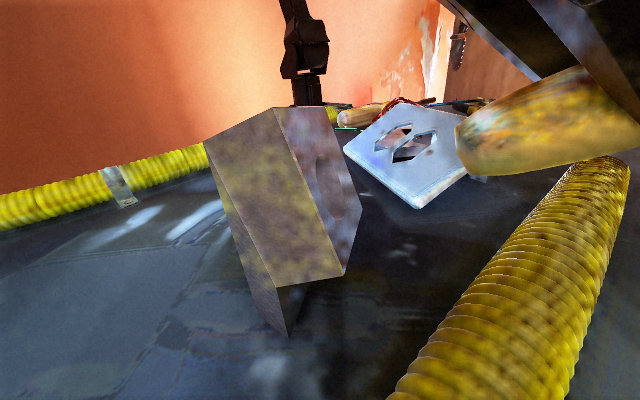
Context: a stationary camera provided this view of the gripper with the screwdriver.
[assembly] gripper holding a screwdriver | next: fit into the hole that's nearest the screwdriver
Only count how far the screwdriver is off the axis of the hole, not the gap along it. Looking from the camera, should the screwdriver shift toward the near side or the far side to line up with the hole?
Far side
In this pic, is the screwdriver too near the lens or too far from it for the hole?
Too near
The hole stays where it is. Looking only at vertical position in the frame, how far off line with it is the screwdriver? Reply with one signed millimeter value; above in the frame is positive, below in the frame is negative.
-2 mm
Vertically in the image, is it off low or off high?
Low
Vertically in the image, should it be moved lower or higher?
Higher
